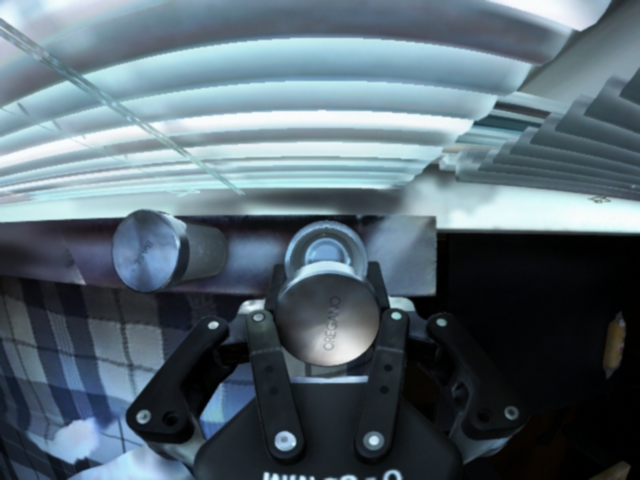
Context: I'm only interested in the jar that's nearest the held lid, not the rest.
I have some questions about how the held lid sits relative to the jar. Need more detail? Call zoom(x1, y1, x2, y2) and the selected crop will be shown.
zoom(170, 160, 450, 440)
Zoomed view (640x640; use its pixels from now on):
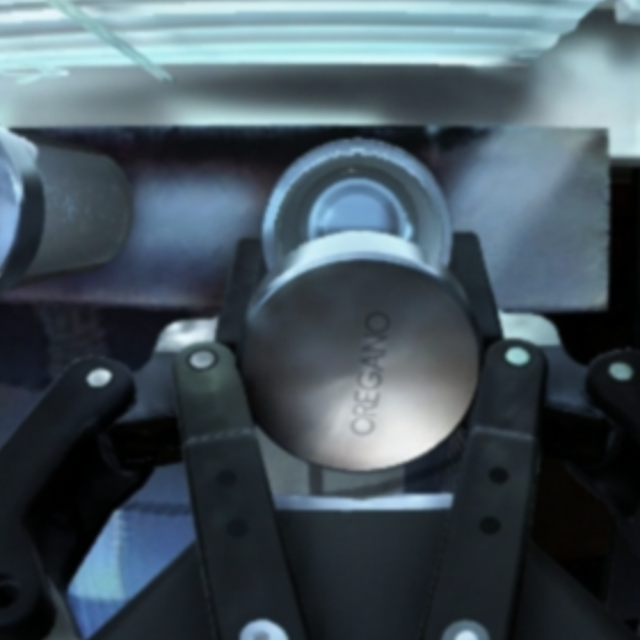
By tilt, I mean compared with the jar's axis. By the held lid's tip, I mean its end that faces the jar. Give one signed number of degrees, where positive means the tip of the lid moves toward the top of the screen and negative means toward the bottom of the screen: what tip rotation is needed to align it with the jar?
-14
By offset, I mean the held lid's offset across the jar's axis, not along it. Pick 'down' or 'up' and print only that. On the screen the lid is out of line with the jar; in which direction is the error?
down
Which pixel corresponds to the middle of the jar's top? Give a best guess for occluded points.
(357, 238)
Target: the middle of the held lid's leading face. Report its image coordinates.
(359, 340)
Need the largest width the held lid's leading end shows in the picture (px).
229 px
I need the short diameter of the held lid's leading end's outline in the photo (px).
207 px
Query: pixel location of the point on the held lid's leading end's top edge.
(360, 229)
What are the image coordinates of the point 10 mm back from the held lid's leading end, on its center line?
(360, 363)
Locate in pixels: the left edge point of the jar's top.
(261, 237)
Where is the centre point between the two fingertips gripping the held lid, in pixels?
(356, 260)
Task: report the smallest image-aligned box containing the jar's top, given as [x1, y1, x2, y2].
[262, 142, 452, 332]
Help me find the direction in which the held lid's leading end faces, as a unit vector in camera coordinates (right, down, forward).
[0.00, -0.21, 0.98]
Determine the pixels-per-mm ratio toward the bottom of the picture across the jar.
5.0
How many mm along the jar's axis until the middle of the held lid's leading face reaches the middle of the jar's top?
Unclear from nearly end-on: roughly 0 to 15 mm. A side view would help.
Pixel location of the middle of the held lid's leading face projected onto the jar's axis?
(357, 240)
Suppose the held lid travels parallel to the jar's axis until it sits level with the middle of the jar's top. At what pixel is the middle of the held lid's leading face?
(359, 333)
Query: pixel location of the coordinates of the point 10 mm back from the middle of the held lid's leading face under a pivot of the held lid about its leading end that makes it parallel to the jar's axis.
(359, 351)
